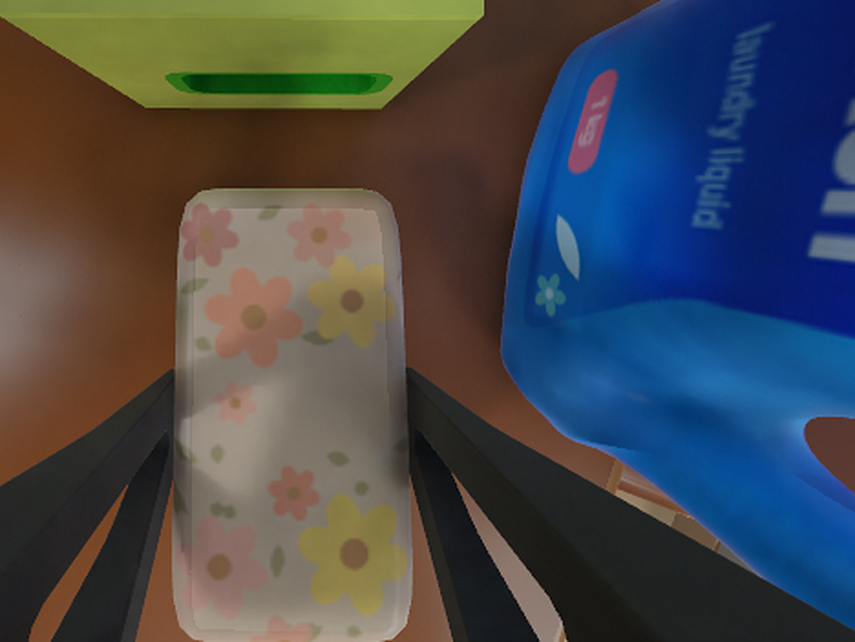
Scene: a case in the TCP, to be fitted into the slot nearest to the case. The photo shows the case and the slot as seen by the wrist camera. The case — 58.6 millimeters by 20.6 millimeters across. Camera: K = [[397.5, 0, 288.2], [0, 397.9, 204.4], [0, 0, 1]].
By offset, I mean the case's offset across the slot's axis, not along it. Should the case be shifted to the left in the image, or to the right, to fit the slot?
It should be shifted to the left.

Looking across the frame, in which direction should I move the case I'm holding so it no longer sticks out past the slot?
To the left.

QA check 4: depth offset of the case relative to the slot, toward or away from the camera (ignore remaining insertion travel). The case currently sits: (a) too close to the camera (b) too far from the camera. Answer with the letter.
a

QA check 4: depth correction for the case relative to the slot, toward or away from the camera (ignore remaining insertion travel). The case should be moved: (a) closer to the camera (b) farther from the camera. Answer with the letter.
b

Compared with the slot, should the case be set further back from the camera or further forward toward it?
Further back

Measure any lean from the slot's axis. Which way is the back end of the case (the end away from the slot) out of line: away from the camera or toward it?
Toward it
